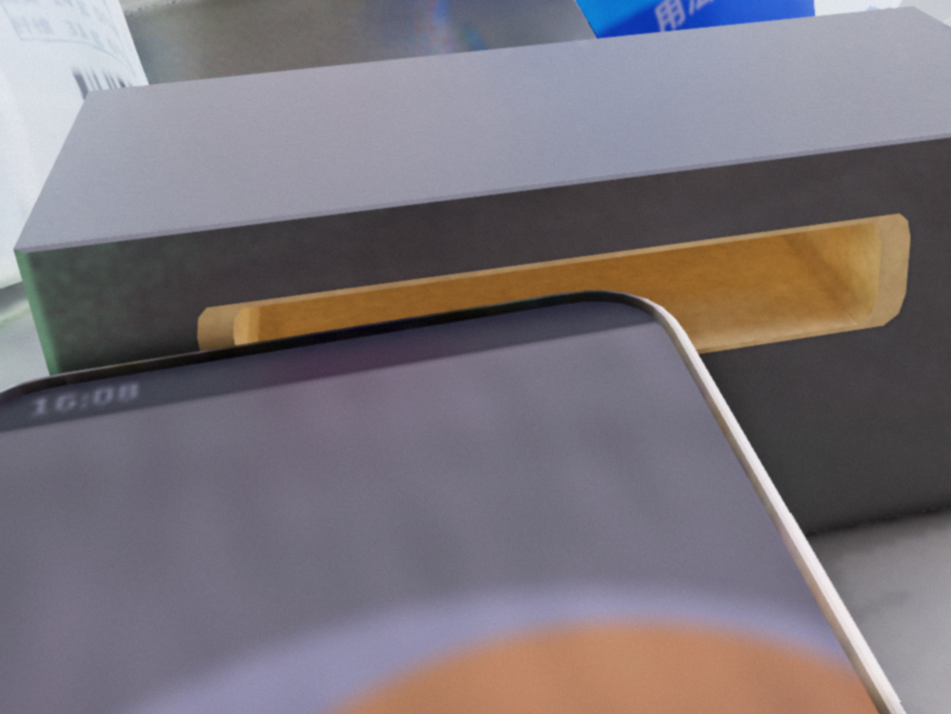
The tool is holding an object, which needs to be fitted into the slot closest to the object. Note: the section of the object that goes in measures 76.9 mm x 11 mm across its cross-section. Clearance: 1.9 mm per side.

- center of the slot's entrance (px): (574, 316)
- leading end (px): (329, 362)
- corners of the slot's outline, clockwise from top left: (228, 310), (883, 220), (875, 322), (250, 417)
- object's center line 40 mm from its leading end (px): (365, 629)
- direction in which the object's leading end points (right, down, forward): [-0.26, -0.51, 0.82]

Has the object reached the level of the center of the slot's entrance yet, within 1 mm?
no
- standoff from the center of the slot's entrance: 0.83 cm
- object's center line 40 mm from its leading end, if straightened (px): (341, 603)
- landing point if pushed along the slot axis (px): (328, 326)
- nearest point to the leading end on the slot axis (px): (588, 349)

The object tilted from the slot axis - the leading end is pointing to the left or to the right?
left

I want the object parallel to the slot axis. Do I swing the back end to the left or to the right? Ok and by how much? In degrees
left, 2°

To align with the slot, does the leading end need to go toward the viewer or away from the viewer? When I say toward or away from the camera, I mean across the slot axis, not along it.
away

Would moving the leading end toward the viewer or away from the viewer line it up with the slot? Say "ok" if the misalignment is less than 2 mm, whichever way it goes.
away

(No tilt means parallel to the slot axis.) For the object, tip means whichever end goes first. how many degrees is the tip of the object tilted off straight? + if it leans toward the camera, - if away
+5°

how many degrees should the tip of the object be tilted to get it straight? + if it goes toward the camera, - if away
-5°
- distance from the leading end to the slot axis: 2.98 cm
